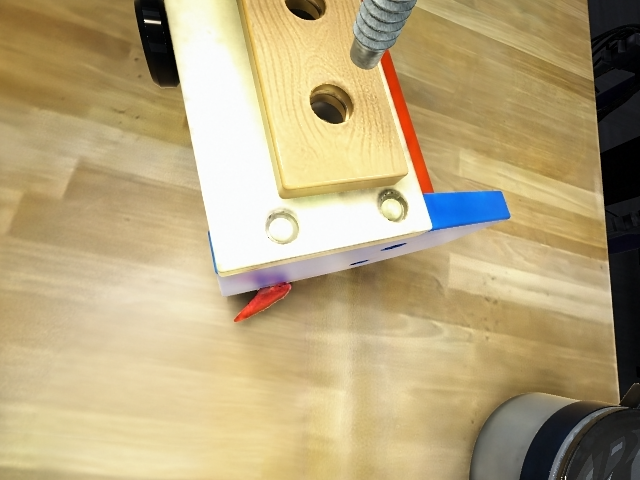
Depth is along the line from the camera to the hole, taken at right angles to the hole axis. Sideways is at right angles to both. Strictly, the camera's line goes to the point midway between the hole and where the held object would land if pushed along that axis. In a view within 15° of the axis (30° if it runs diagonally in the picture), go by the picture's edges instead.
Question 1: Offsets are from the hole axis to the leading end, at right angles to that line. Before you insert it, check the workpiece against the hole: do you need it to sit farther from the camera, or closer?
Closer

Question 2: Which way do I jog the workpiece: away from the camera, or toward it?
toward

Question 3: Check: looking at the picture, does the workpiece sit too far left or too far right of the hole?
Too far right

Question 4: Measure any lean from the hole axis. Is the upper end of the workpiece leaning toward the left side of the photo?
Yes

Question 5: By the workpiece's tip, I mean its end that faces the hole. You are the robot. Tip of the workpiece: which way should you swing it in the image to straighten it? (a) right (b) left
b
